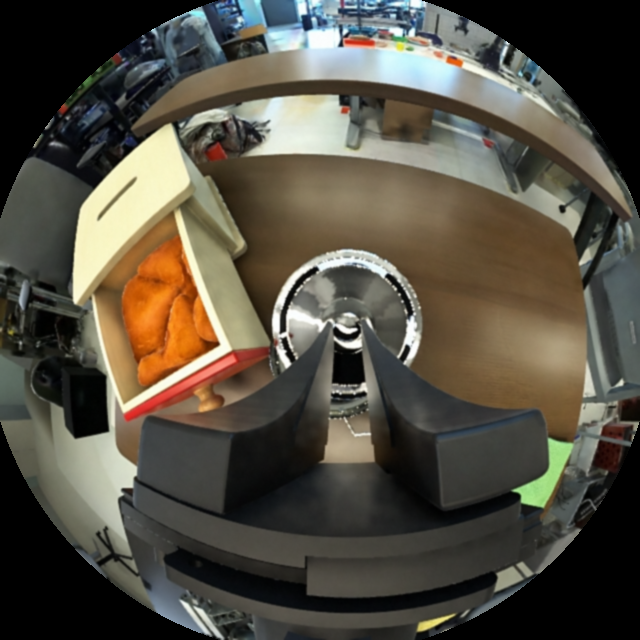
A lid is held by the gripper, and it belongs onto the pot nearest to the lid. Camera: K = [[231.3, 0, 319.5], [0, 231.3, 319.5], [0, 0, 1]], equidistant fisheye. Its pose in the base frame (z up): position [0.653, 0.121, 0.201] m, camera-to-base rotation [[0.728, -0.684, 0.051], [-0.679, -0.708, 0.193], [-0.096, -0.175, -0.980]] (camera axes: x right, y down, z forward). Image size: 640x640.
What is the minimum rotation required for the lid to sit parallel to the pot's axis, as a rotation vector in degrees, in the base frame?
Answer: [-8, 10, 0]
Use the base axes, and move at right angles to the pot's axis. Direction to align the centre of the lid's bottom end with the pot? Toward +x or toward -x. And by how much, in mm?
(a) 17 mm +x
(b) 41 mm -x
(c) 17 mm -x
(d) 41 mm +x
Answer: c
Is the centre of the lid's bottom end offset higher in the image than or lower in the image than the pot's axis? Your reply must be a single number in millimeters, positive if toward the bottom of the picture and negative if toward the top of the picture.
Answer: -16
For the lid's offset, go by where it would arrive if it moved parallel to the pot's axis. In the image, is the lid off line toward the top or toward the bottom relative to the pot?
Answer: Toward the top
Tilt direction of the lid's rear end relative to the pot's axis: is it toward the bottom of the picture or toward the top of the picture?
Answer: down
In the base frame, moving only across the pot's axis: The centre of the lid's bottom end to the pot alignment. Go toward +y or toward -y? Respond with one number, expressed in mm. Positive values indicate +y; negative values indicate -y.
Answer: -6
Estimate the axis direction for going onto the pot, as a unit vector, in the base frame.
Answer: [0.00, 0.00, -1.00]
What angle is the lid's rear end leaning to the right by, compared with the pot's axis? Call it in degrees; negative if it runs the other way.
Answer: -2
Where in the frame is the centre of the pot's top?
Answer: (334, 352)
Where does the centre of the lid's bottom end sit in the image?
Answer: (347, 326)
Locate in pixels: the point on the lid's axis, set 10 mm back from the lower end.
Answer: (346, 327)
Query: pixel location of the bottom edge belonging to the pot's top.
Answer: (334, 419)
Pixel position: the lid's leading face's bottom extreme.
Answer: (347, 388)
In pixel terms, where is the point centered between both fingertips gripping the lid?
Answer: (345, 323)
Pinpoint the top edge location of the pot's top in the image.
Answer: (333, 287)
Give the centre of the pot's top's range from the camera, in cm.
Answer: 17.1 cm
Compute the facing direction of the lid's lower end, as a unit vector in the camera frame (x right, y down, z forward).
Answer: [0.13, -0.05, 0.99]
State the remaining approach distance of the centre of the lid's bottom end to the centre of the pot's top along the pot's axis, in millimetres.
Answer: Unclear when looking along the axis: roughly 7 to 26 mm. A side view would help.
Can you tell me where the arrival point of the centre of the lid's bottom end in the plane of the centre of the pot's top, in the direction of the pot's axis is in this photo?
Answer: (346, 331)
